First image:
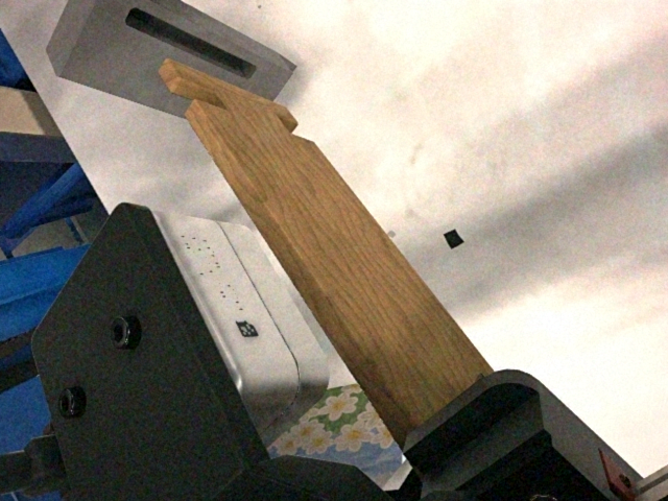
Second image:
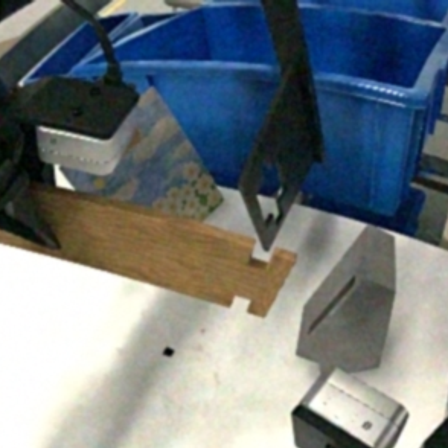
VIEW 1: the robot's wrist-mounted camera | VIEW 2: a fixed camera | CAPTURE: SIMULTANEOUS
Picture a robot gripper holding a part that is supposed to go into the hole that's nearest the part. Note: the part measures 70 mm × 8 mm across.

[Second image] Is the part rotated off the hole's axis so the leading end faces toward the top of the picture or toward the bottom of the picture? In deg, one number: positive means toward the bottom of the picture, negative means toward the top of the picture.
-2.5
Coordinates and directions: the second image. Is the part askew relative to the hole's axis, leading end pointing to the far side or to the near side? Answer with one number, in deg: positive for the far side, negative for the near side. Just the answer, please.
-2.6
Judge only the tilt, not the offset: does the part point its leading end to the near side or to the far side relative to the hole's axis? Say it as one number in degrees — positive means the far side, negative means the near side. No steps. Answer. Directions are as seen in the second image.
-2.6
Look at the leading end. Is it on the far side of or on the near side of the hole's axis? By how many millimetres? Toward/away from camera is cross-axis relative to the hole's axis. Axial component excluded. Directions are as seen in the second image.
1.8 mm to the near side
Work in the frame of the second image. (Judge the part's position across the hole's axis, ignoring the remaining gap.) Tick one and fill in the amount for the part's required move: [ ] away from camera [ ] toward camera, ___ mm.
Away from camera, 1.8 mm
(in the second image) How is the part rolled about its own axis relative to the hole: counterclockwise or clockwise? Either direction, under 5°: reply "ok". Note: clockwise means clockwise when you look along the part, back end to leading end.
ok
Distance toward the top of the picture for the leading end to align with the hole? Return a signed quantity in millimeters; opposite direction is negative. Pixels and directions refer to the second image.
0.5
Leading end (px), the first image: [228, 91]
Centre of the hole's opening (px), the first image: [197, 47]
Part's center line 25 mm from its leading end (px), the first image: [255, 127]
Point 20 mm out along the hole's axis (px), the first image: [213, 71]
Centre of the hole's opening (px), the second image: [329, 307]
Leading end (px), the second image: [279, 288]
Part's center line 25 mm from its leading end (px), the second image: [243, 277]
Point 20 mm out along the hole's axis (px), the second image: [303, 297]
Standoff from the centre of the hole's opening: 37.3 mm
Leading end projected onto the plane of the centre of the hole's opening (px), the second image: [330, 308]
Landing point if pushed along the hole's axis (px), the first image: [197, 44]
